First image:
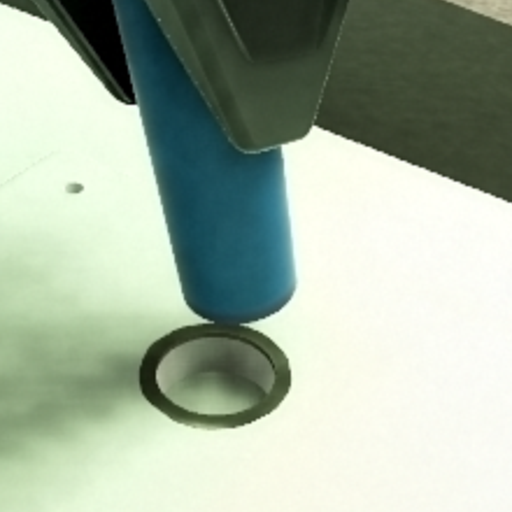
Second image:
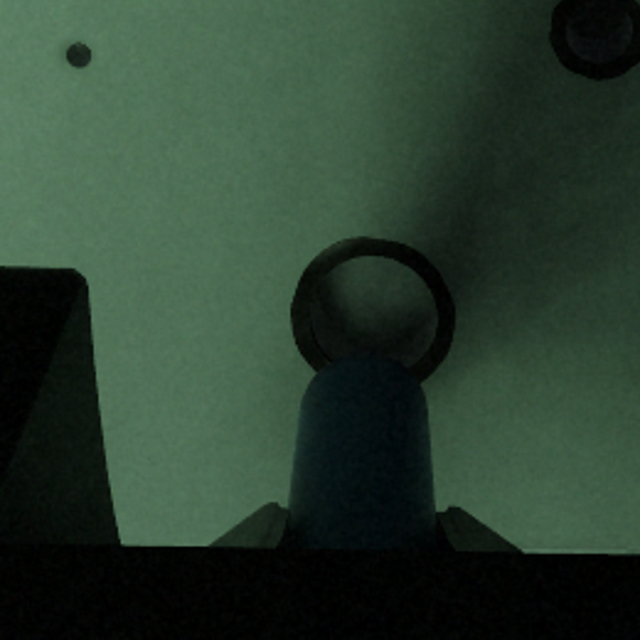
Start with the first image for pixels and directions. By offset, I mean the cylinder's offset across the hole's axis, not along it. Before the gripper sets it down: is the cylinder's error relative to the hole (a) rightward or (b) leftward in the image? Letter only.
a

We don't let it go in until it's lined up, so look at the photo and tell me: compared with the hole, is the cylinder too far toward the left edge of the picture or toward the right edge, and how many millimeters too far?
Toward the right edge, 3 mm

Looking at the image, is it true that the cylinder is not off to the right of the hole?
No

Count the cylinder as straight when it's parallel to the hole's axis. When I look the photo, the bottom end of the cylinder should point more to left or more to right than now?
left

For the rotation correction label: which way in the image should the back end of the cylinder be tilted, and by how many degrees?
Right, 9°

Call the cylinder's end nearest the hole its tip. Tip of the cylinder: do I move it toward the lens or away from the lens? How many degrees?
Toward the lens, 3°

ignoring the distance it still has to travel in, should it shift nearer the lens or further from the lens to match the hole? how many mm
nearer the lens, 4 mm

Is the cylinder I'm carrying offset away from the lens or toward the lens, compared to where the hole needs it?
It's offset away from the lens.
